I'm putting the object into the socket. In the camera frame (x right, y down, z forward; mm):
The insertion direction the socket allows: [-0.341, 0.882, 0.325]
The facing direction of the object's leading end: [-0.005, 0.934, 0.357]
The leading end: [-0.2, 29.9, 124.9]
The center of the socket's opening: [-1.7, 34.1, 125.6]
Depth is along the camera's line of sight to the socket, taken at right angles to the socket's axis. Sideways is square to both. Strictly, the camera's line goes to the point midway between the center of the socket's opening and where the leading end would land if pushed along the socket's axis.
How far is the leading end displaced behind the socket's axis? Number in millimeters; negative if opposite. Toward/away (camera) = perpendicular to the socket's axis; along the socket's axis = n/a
1
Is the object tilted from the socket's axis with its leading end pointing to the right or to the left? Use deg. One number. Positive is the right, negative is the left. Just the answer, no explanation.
19
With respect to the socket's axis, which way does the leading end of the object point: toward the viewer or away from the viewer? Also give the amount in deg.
away, 5 degrees
